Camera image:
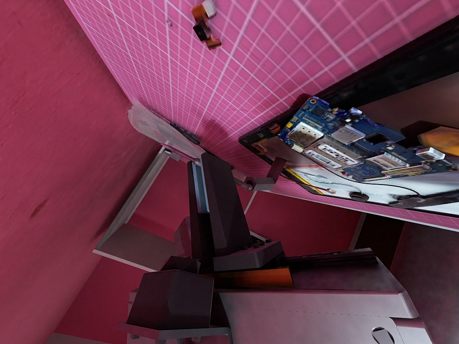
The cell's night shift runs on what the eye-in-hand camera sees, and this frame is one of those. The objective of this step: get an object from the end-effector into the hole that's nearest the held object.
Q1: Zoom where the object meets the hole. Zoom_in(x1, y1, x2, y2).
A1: zoom_in(200, 140, 300, 240)
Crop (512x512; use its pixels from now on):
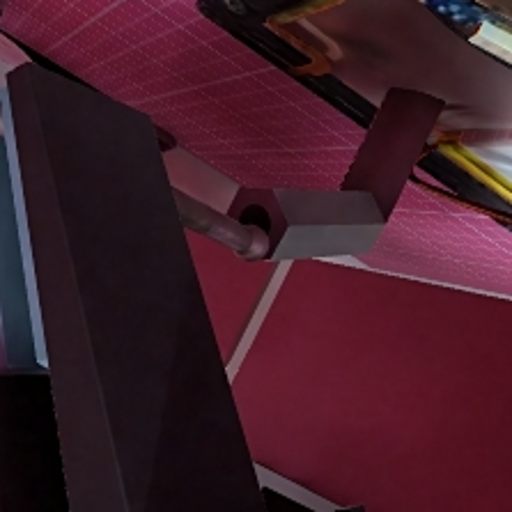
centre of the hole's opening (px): (254, 223)
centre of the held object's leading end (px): (254, 245)
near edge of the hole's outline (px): (270, 222)
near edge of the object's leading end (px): (270, 245)
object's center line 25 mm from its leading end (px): (193, 214)
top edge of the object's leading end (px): (256, 228)
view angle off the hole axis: 36 degrees
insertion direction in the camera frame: [0.68, 0.04, 0.73]
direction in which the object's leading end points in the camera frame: [0.57, 0.31, 0.76]
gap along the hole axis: 2.8 mm
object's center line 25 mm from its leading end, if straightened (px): (179, 249)
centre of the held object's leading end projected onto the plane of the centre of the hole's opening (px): (262, 245)
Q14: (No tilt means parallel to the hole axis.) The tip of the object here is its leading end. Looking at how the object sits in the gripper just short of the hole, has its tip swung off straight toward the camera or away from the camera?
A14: Its tip has swung 8° away from the camera.
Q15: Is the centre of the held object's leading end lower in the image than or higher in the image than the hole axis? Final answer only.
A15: lower
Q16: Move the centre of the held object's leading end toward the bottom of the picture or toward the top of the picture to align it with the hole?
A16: up
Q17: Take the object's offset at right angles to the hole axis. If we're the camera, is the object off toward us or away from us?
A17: toward us
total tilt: 17 degrees
